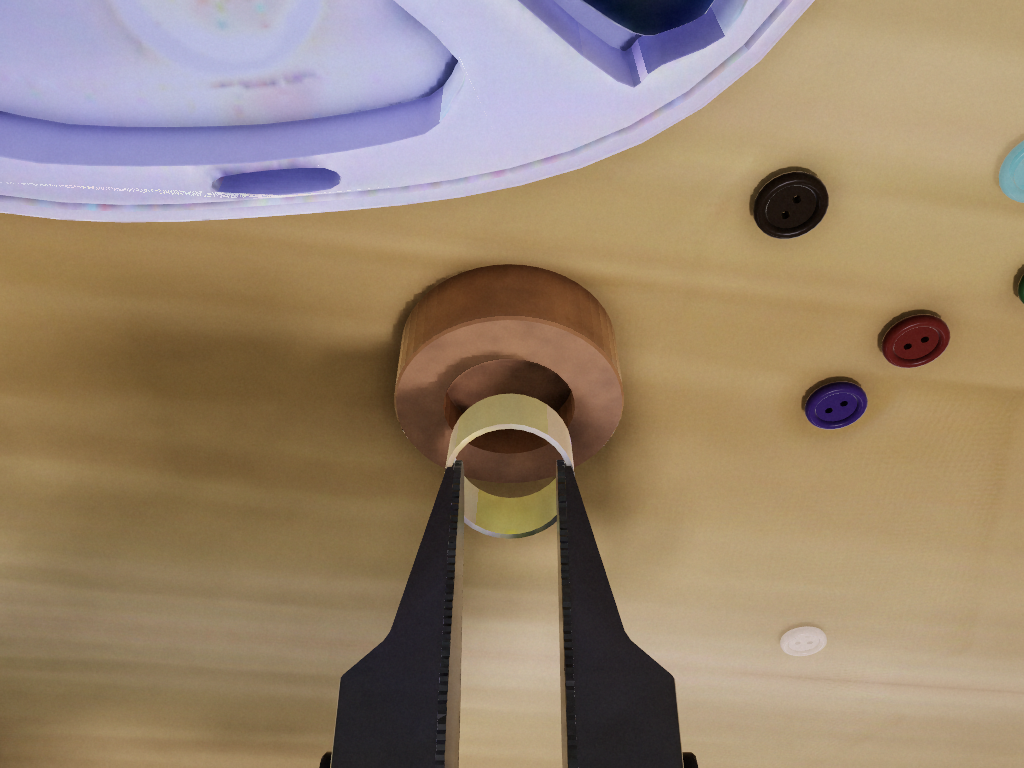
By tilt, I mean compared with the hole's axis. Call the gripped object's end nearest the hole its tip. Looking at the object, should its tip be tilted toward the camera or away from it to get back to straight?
toward

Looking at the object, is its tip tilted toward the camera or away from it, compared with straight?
away
